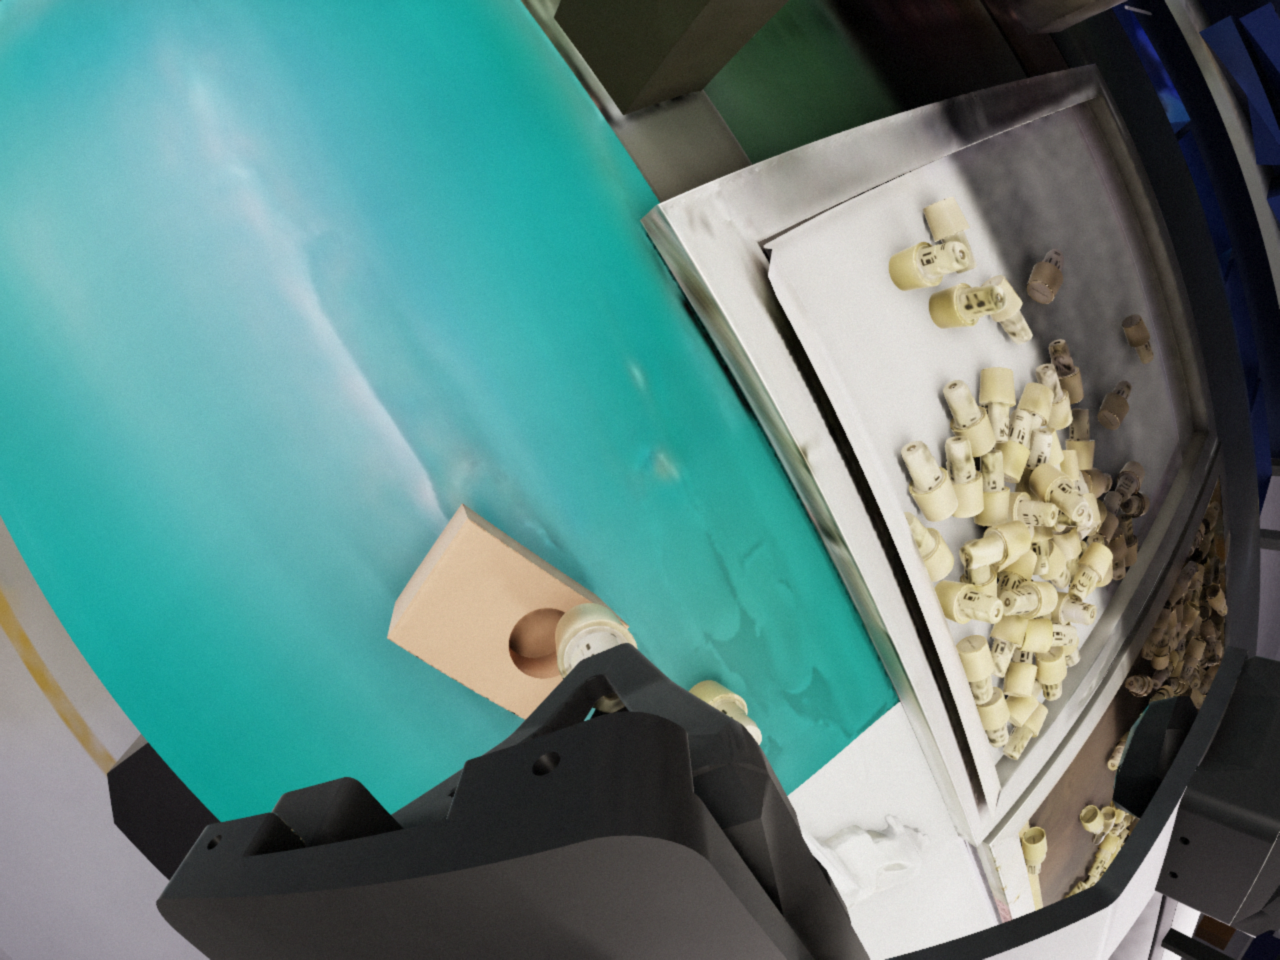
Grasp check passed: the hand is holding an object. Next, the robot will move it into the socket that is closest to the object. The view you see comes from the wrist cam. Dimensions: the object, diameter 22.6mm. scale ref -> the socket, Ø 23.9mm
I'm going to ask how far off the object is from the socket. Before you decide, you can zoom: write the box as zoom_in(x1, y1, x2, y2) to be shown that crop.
zoom_in(500, 510, 710, 720)
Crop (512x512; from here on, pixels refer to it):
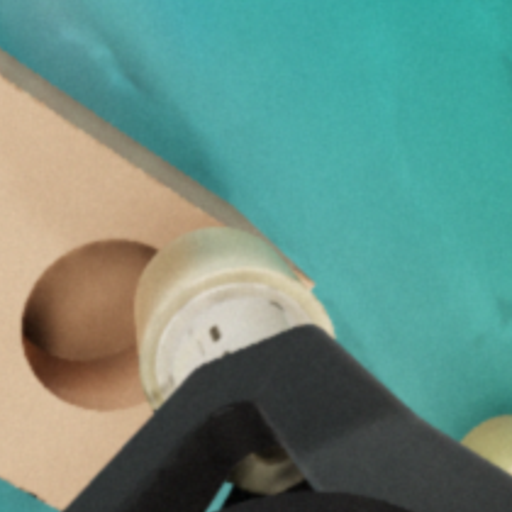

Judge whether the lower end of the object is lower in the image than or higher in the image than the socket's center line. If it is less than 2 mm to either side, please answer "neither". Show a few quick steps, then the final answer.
Leading end at (213, 302), socket at (111, 326)
Gap along the axis ≈ 10.5 mm
Pushed straight in, it lands at (193, 277)
Its miss has a component of 42.2 px up in the image
Scale that way ≈ 7.22 px/mm
Offset = 42.2 / 7.22 = 5.8 mm
Answer: Higher

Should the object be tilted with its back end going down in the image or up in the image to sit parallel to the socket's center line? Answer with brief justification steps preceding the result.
Leading end at (213, 302)
10 mm back along its center line: (225, 331)
If it were straight, that would be at (234, 327)
The difference has a component of 2.9 px down in the image
At about 7.92 px/mm, that's 2.9 / 7.92 = 0.4 mm
Its back end leans asin(0.4 / 10) = 2° that way, so its leading end points up in the image
Answer: Up
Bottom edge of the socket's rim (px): (115, 411)
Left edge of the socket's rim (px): (19, 333)
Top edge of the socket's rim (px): (107, 239)
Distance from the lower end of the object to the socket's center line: 12.6 mm
